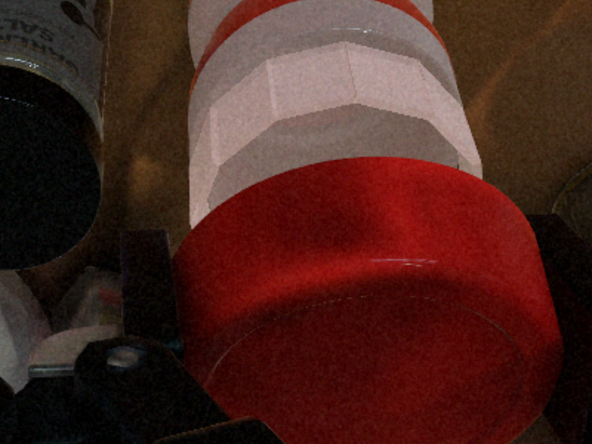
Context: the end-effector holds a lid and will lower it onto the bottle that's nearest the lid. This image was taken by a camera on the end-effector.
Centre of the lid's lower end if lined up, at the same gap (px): [352, 311]
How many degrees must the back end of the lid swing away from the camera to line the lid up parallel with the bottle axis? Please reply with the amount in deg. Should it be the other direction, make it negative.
-7
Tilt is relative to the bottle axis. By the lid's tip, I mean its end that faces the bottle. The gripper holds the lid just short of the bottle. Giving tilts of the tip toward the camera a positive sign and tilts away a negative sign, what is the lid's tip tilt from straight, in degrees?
+7°
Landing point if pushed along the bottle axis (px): [332, 205]
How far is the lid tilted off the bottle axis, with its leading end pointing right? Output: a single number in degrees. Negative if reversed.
1
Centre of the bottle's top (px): [337, 223]
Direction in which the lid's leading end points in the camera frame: [0.01, -0.79, 0.62]
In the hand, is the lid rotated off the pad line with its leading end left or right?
Right
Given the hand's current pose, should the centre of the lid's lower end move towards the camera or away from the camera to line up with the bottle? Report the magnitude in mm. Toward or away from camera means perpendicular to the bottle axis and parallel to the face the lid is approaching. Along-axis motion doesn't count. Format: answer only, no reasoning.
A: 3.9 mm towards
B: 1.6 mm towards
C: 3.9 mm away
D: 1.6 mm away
C
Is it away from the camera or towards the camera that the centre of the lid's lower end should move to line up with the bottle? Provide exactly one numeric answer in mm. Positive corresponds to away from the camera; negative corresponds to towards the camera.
3.9
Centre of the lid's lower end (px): [347, 292]
